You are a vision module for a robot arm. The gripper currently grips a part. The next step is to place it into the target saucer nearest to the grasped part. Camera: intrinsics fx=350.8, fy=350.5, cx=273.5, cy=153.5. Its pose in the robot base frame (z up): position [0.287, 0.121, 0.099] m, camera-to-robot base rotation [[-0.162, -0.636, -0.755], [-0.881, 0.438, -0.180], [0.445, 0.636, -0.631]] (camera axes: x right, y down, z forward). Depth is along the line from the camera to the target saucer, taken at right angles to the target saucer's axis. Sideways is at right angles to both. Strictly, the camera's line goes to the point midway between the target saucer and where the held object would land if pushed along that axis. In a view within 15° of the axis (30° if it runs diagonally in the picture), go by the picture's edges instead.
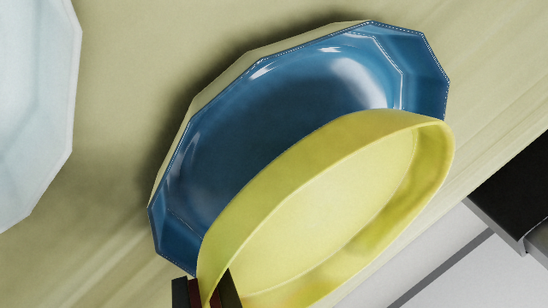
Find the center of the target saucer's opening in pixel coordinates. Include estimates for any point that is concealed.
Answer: (317, 182)
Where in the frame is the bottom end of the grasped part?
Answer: (315, 212)
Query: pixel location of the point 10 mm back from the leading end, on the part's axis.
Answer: (330, 231)
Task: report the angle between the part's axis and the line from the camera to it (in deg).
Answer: 67 degrees
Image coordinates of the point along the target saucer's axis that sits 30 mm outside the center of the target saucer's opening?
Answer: (359, 237)
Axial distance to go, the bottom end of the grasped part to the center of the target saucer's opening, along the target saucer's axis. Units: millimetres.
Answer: 13.9 mm
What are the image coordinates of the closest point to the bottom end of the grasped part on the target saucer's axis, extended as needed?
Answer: (335, 205)
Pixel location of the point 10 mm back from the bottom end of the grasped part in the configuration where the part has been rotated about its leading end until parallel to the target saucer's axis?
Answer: (329, 231)
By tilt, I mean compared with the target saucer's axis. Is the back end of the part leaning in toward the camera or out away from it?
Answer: away
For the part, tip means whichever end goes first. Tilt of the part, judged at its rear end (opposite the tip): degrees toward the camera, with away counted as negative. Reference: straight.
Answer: -5°
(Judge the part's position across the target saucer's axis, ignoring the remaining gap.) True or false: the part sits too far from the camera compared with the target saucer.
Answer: False
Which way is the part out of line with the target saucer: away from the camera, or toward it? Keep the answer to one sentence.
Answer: It is out of line toward the camera.
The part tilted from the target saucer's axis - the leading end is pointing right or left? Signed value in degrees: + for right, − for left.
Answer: -4
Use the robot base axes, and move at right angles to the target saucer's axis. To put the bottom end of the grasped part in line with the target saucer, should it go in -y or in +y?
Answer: -y
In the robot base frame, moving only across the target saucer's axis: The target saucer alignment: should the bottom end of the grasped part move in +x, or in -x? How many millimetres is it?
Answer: -x, 3.5 mm
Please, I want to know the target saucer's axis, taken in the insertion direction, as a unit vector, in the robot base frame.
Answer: [0.00, 0.00, -1.00]
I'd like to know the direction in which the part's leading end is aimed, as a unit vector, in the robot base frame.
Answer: [0.06, 0.08, -0.99]
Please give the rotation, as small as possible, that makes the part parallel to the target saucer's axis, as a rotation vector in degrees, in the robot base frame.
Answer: [-5, 4, 0]
